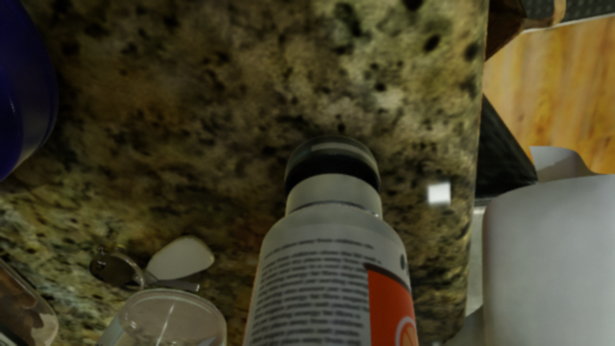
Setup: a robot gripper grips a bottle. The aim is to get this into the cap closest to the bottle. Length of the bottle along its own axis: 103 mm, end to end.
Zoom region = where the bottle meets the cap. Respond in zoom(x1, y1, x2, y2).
zoom(190, 66, 470, 346)
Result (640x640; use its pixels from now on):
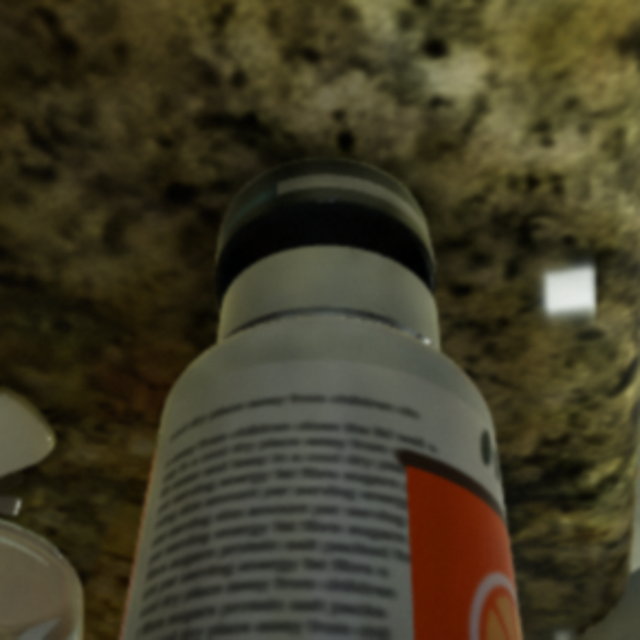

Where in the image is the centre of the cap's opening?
(323, 289)

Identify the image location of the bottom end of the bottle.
(328, 320)

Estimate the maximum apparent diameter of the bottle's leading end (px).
215 px

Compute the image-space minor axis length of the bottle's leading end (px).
137 px

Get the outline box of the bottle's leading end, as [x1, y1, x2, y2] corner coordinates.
[221, 245, 437, 383]

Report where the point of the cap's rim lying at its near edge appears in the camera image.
(322, 205)

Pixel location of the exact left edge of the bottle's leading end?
(222, 319)

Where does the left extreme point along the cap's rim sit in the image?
(220, 291)

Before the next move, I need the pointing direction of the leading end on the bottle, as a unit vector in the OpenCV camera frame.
[0.07, -0.71, 0.70]

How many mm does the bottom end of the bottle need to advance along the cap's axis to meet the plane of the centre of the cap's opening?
8.2 mm

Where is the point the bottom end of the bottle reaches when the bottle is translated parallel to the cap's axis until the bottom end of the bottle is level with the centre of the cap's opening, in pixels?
(327, 288)

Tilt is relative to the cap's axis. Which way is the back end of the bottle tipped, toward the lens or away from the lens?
Away from the lens

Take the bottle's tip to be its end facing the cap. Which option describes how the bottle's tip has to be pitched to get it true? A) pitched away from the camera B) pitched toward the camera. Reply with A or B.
A

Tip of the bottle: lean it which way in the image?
Left

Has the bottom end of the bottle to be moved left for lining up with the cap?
Yes

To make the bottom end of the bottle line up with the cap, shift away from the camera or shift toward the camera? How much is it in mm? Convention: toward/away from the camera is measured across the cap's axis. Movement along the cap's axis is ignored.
Away, 0.3 mm

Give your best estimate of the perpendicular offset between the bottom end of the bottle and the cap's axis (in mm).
0.7 mm
